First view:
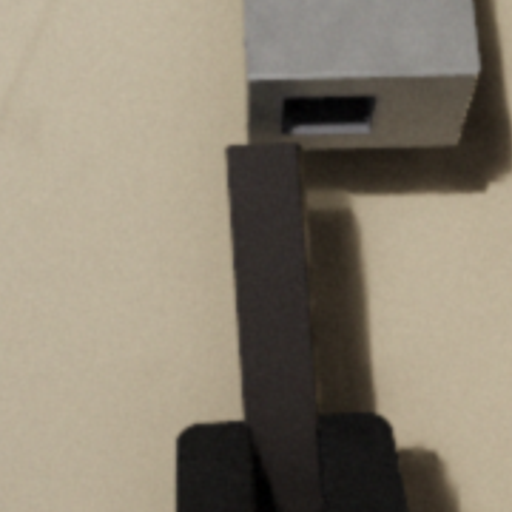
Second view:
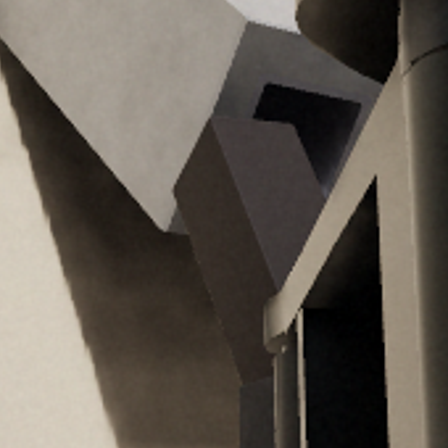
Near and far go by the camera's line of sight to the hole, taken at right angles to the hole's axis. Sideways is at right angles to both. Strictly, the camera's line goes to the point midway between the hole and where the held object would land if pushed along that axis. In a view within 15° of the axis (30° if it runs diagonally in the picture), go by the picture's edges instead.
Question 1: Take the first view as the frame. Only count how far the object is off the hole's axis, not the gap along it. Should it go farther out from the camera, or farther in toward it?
Farther in toward the camera, 0.6 mm.
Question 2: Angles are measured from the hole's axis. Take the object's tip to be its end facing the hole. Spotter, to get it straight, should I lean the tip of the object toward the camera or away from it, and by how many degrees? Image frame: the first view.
Away from the camera, 21°
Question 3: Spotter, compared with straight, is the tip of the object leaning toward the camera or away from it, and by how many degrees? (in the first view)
Toward the camera, 21°
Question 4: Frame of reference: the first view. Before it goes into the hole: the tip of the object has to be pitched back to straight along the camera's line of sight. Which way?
Away from the lens
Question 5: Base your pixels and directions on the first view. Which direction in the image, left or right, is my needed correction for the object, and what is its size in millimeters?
Right, 7.0 mm
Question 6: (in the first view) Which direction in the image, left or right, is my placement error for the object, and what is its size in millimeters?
Left, 7.0 mm
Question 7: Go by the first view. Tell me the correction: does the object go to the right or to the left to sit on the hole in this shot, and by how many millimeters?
To the right, 7.0 millimeters
